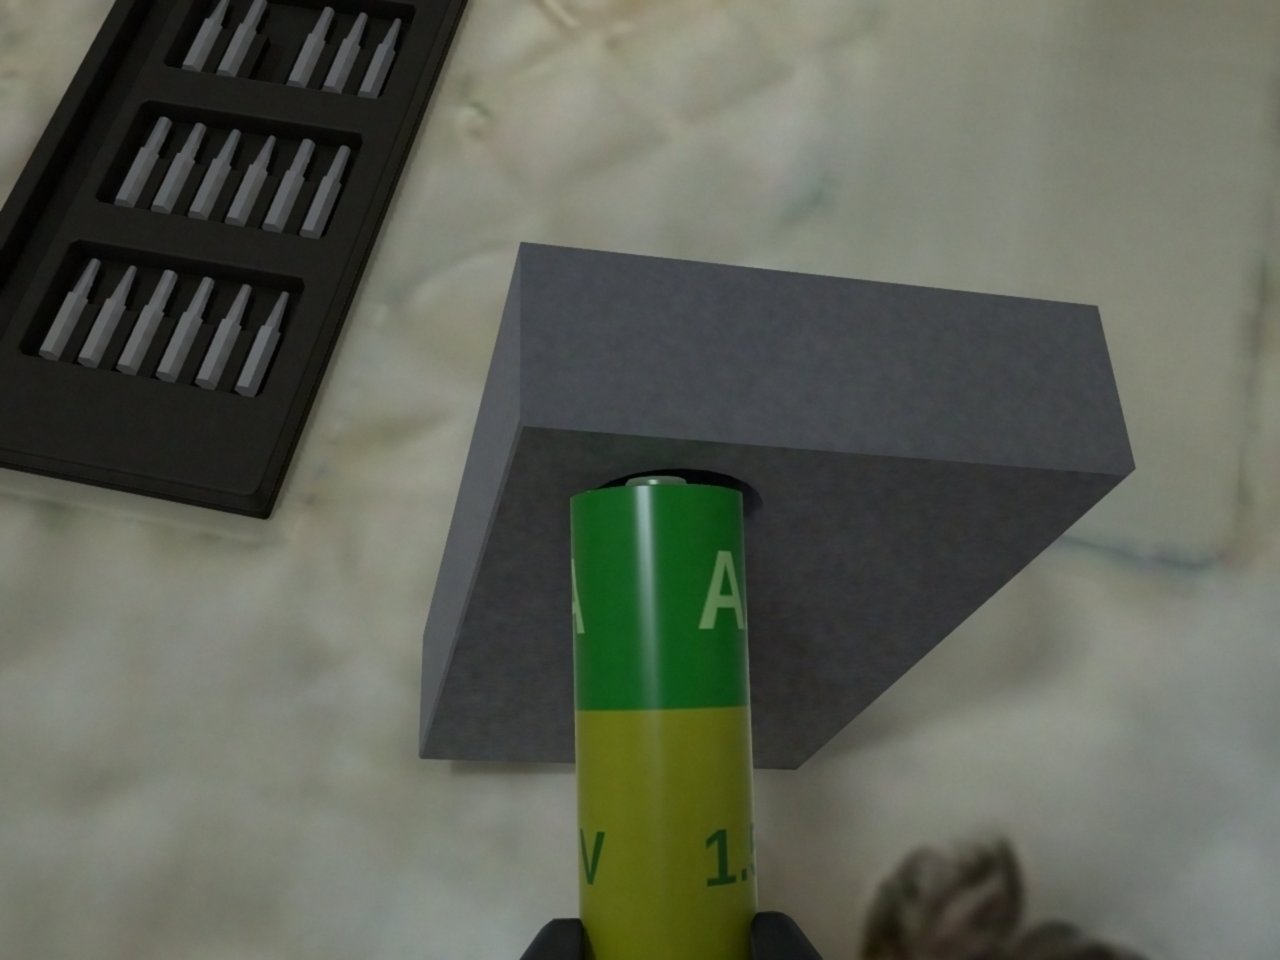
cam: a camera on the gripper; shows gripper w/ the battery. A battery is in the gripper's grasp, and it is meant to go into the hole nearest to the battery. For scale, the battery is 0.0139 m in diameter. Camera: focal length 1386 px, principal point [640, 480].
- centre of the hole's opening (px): [670, 512]
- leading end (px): [655, 479]
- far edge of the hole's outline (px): [672, 552]
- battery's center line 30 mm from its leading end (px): [667, 858]
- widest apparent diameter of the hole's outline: 186 px
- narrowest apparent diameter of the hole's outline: 83 px
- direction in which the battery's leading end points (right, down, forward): [-0.03, -0.99, 0.14]
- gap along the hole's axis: 3.4 mm
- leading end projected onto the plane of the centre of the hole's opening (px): [653, 444]
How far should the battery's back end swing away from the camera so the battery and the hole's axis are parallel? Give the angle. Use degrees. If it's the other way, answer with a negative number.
-20.0
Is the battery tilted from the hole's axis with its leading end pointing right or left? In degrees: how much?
right, 1.2 degrees
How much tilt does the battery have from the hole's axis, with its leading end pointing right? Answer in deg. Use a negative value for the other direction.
+1.2
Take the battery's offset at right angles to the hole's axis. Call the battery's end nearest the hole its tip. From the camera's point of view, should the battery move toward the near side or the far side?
Toward the far side.
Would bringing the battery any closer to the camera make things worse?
Yes
